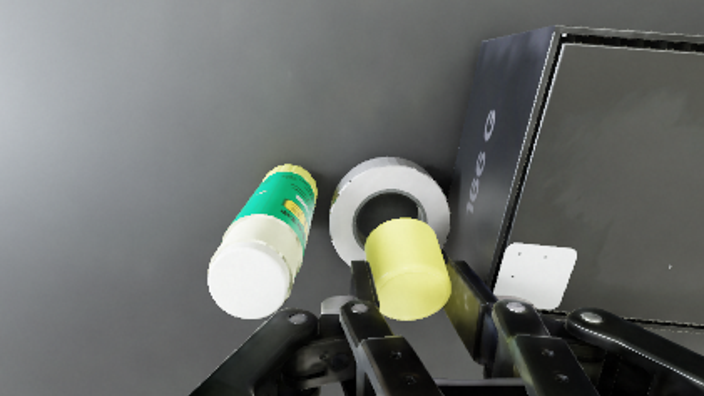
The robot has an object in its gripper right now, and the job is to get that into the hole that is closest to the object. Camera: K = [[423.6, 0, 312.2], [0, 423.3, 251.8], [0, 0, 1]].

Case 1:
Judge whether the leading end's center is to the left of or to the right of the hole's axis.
Right
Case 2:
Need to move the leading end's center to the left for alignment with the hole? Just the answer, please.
Yes
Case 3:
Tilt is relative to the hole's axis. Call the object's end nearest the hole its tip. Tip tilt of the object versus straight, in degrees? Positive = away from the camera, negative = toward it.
-17°
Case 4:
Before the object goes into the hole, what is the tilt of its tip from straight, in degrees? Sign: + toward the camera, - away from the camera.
+17°
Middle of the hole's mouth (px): (389, 225)
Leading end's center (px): (400, 246)
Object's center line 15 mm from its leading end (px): (405, 270)
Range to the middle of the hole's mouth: 21.5 cm
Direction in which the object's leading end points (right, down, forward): [0.02, -0.65, 0.76]
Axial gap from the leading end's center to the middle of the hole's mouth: 30.2 mm
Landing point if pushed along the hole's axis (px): (393, 223)
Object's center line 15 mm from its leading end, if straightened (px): (405, 261)
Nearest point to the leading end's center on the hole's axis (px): (396, 248)
